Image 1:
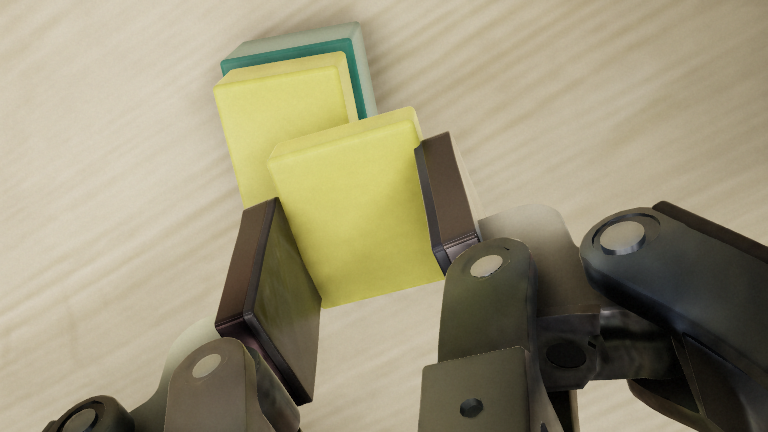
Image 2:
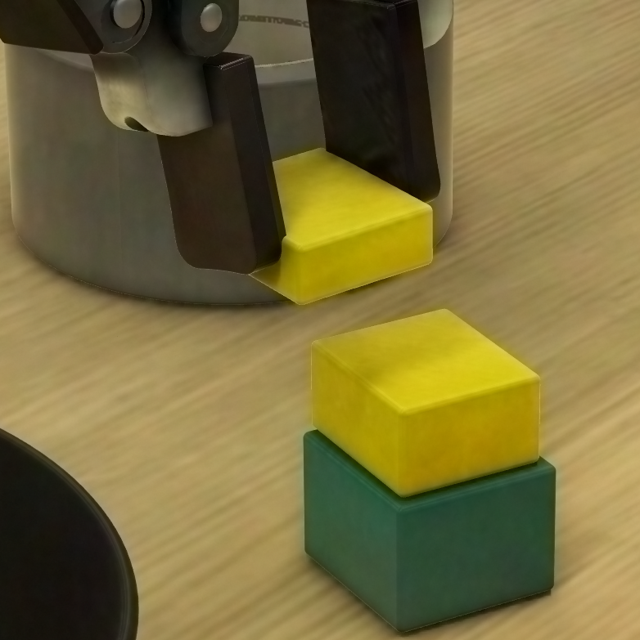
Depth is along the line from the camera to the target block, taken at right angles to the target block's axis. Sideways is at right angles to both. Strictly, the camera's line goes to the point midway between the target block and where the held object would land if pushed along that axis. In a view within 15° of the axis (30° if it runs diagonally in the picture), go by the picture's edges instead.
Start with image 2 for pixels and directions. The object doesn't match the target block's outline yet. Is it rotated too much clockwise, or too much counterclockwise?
It's rotated too much counterclockwise.

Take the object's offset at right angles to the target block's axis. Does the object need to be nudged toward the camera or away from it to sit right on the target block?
Away from it

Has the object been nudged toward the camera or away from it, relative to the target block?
Toward it

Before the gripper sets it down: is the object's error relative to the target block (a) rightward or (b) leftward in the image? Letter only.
b

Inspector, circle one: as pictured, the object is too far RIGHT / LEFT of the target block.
Left

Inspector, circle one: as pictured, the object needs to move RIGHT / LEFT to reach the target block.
Right

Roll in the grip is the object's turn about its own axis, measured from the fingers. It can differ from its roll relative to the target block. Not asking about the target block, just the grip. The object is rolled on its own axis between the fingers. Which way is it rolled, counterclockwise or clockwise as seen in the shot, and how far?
Clockwise, 5.8°

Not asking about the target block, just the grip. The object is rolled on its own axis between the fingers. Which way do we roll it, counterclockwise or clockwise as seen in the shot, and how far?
Counterclockwise, 5.8°

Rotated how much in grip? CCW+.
-5.8°
